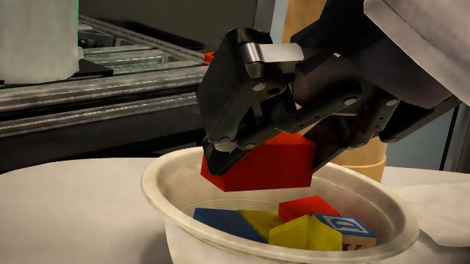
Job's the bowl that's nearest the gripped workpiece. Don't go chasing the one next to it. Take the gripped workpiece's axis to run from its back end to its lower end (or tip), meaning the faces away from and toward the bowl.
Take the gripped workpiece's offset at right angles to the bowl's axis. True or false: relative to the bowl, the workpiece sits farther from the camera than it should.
True
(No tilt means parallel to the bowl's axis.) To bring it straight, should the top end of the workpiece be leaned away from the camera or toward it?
Lean it 2.0 degrees toward the camera.
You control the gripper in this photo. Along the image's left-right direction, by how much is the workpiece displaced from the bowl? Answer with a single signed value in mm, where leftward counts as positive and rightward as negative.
+15 mm
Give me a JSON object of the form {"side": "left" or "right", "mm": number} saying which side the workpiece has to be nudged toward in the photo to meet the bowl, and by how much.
{"side": "right", "mm": 15}
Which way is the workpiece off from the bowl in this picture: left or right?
left
